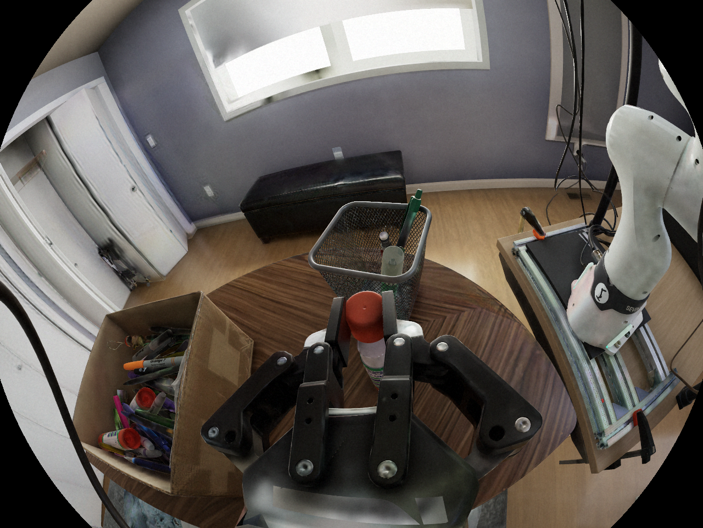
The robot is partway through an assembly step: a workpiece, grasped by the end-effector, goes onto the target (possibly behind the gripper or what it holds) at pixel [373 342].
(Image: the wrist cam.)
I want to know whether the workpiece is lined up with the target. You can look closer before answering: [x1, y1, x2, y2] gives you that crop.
[320, 290, 420, 390]
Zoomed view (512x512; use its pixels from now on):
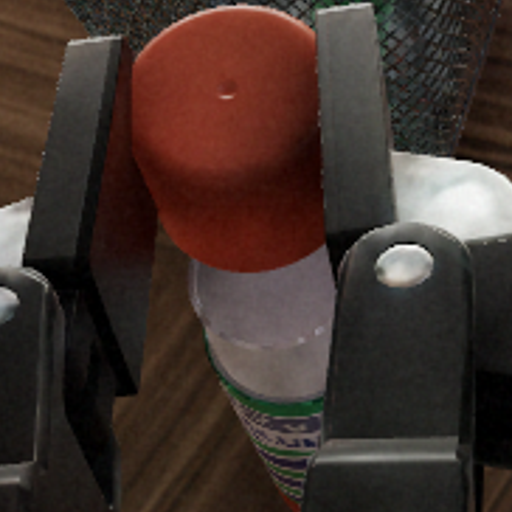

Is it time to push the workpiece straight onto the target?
No. Shift the workpiece 1.8 mm left and 5.3 mm closer to the camera. Then guide it straight on.
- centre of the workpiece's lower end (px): (255, 181)
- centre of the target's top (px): (271, 271)
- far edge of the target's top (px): (247, 200)
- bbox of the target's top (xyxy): [186, 195, 357, 350]
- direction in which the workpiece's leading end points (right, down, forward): [0.21, 0.68, 0.70]
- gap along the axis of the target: 15.3 mm
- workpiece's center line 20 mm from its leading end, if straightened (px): (228, 98)
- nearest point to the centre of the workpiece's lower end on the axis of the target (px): (254, 220)
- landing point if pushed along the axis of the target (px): (273, 234)
